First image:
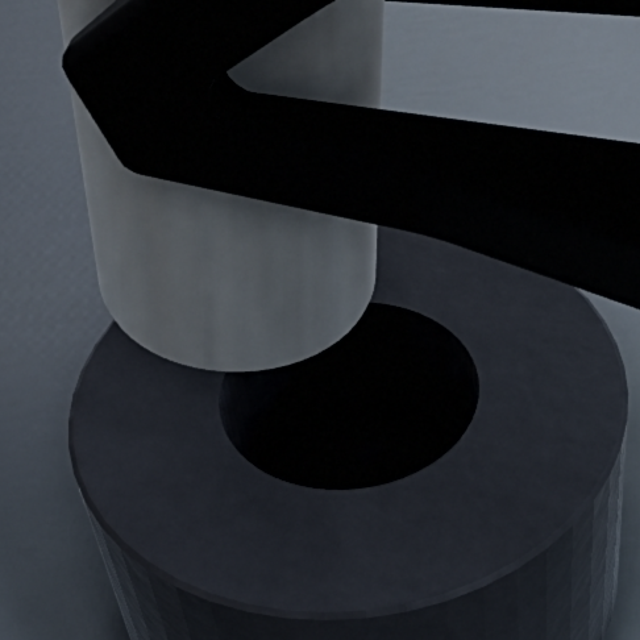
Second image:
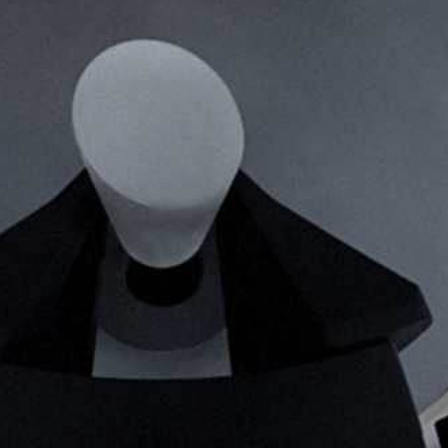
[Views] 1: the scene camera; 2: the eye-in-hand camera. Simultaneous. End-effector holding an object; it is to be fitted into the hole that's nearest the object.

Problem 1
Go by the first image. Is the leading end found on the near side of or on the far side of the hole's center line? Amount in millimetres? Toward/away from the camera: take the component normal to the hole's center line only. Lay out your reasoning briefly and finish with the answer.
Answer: The first image: leading end at x=239, y=279, hole at x=349, y=391
The second image: leading end at x=161, y=226, hole at x=162, y=267
Let g be the gap along the axis, d the offset away from the first image's camera, and s the offset to the right in the first image
s ≈ -11.7 mm
In the first image it looks 15.6 mm out along the axis: 0.7 g + 0.71 d + 0.03 s = 15.6
In the second image it looks -0.3 mm across the axis (right is positive): 0.95 d + 0.3 s = -0.3
Solving: g = 19.4 mm, d = 3.4 mm
=> 3.4 mm to the far side

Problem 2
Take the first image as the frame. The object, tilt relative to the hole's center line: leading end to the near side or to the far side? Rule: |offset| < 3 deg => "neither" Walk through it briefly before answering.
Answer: If it were straight, the object would be seen about 49° from end-on
It's seen about 48° from end-on
Its back end leans 49 - 48 = 1° to the near side, so its leading end points to the far side
=> neither

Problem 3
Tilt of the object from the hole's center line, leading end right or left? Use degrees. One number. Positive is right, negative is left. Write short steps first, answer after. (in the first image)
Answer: Leading end at x=239, y=279
10 mm back along its center line: x=235, y=217
If it were straight, that would be at x=227, y=217
The difference has a component of 8.5 px right
At about 8.35 px/mm, that's 8.5 / 8.35 = 1.0 mm
Its back end leans asin(1.0 / 10) = 6° that way, so its leading end points left
=> -6
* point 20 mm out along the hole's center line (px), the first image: x=334, y=279
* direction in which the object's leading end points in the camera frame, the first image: [-0.09, 0.64, 0.76]
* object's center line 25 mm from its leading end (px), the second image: x=161, y=208
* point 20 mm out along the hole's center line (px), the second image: x=162, y=254
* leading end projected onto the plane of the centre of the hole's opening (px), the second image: x=161, y=240
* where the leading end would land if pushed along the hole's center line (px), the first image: x=260, y=386

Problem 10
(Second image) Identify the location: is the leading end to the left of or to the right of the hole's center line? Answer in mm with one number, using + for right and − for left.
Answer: -0.3
